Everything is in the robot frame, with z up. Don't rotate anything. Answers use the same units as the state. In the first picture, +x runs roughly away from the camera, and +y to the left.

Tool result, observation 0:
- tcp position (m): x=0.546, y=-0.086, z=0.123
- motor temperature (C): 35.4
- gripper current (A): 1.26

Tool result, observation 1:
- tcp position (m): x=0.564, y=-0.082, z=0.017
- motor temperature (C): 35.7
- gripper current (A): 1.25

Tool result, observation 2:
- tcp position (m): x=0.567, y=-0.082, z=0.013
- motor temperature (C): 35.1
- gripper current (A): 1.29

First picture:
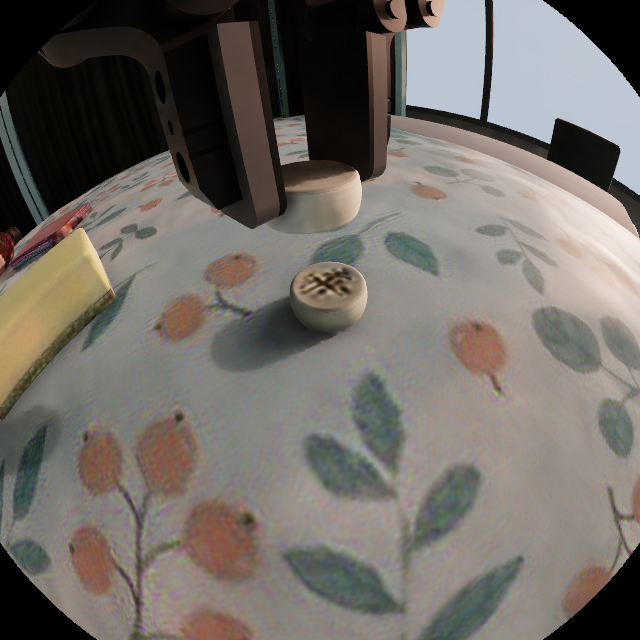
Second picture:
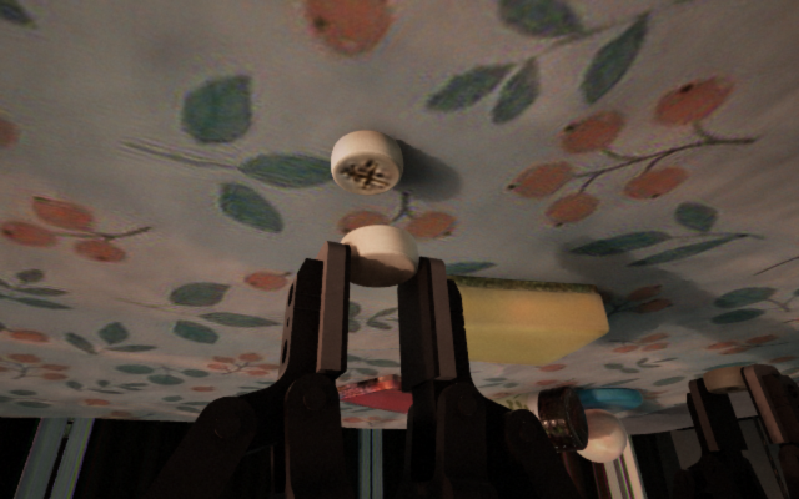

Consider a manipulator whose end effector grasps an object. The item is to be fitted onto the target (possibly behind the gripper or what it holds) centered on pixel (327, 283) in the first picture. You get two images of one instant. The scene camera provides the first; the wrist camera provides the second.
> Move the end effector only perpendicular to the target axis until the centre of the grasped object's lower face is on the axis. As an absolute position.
x=0.569, y=-0.085, z=0.013
